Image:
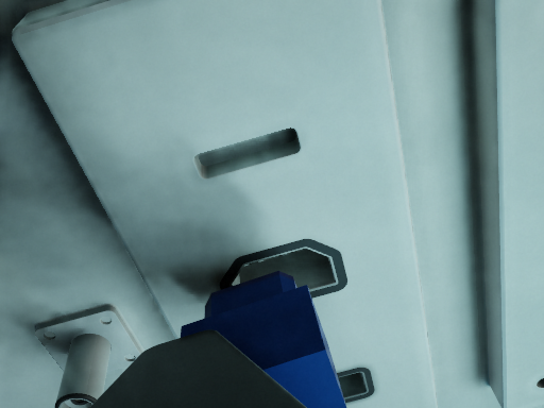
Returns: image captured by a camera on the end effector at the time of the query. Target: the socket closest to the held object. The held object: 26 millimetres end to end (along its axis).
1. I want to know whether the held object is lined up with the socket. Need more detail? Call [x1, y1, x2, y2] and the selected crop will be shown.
[160, 128, 440, 408]
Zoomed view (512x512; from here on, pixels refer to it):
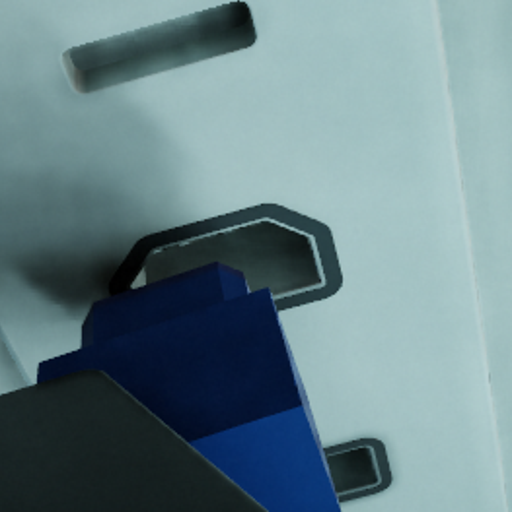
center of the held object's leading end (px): [168, 314]
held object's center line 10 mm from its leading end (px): [175, 376]
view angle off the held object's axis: 33°
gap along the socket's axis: 4.5 mm
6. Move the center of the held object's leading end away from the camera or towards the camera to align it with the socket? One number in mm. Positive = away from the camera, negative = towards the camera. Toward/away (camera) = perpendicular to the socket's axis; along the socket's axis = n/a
-0.2
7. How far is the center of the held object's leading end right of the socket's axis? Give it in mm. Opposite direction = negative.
-6.0
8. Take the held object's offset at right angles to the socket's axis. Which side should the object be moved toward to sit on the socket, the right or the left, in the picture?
right
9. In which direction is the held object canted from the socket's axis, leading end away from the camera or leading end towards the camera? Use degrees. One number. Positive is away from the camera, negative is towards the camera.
11
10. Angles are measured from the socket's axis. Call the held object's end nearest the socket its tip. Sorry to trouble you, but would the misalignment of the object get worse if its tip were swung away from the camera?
Yes
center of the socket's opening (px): [222, 273]
